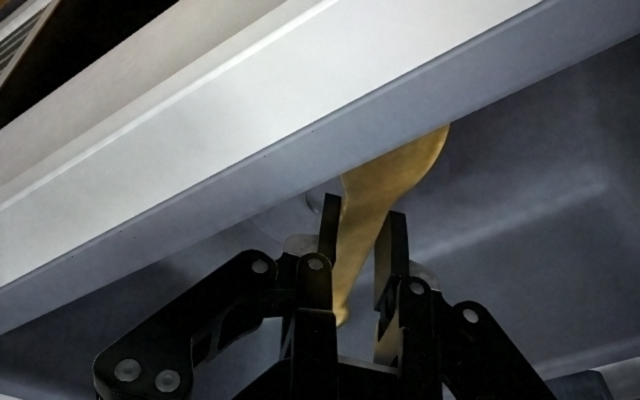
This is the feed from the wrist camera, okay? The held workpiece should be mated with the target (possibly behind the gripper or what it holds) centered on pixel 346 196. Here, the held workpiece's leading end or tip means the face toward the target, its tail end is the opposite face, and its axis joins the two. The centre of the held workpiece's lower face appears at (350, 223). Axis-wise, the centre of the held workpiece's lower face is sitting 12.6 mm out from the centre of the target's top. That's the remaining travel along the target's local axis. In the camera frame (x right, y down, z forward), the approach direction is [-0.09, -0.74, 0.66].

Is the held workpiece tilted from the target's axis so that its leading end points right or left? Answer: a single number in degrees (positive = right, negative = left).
-5
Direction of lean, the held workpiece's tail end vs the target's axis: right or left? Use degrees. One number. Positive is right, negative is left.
5
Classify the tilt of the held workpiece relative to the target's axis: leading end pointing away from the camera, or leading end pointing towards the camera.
away
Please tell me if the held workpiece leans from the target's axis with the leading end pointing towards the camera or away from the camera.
away
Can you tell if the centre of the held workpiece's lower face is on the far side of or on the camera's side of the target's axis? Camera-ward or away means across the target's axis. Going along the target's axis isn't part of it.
far side
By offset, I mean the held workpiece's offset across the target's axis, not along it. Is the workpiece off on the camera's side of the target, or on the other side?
the other side
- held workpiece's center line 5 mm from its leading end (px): (353, 232)
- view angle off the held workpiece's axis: 50°
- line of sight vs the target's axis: 48°
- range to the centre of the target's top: 20.7 cm
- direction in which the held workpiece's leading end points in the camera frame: [-0.16, -0.70, 0.70]
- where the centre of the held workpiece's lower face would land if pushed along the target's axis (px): (347, 202)
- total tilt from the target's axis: 5°
